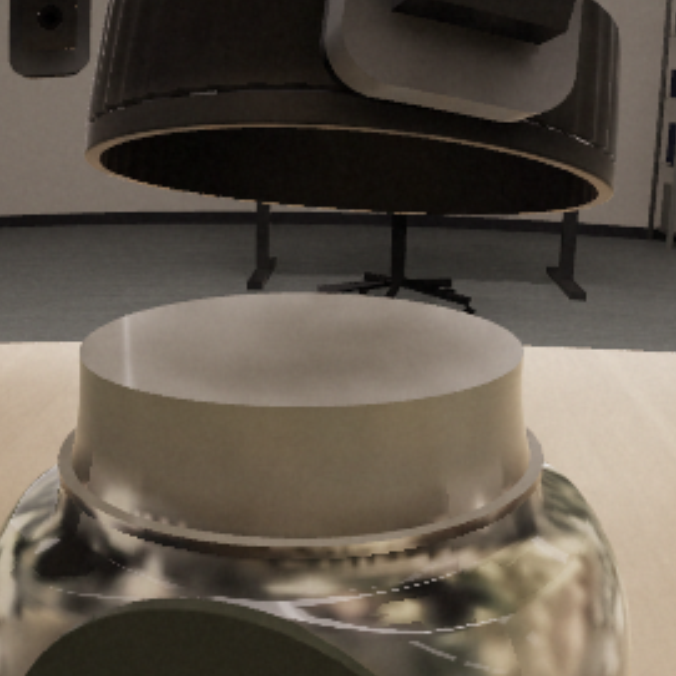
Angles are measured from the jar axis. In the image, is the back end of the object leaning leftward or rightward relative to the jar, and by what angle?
Rightward, 3°
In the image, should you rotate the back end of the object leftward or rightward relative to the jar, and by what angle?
Leftward, 3°
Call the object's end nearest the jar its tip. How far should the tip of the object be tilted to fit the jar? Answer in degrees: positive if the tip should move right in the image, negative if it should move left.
+3°
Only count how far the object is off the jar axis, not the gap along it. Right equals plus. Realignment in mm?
-5.3 mm
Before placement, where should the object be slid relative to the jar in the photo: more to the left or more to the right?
It should be slid more to the left.
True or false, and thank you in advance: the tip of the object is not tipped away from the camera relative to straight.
True
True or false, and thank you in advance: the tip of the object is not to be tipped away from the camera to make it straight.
False
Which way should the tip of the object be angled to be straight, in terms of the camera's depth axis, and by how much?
Away from the camera, 14°
